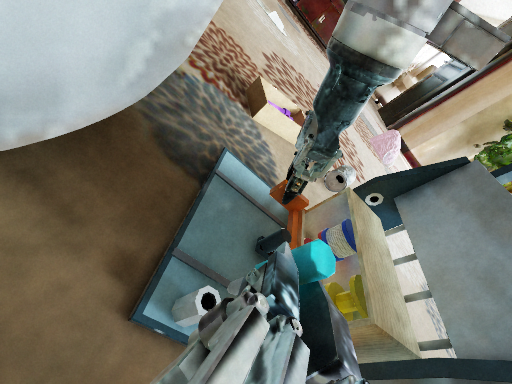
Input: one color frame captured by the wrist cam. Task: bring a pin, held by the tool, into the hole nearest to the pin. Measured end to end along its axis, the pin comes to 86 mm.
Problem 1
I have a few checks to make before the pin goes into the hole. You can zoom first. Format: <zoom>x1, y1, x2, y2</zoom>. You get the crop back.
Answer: <zoom>160, 260, 260, 360</zoom>
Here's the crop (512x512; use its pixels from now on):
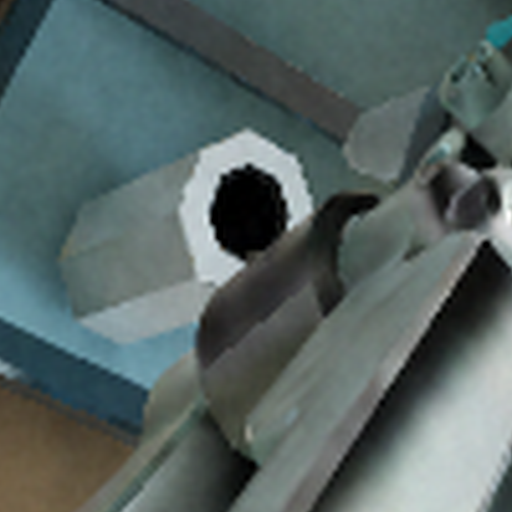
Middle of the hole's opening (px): (249, 213)
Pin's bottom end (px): (360, 150)
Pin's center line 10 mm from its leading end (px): (398, 137)
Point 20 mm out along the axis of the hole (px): (331, 181)
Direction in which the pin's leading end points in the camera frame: [-0.57, 0.45, 0.68]
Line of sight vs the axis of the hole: 35°
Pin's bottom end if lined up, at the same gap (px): (349, 174)
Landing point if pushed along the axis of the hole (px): (261, 190)
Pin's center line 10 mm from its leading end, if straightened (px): (406, 131)
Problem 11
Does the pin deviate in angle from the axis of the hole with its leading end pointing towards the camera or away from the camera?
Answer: Away
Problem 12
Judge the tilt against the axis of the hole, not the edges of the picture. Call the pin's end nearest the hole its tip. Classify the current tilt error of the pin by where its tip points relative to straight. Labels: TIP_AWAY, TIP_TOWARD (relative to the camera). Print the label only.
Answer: TIP_AWAY
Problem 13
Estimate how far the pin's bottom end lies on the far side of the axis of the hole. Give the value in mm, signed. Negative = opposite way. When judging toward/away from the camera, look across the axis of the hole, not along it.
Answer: 3.0
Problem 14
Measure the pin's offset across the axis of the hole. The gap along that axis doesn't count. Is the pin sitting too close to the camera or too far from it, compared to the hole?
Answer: Too far
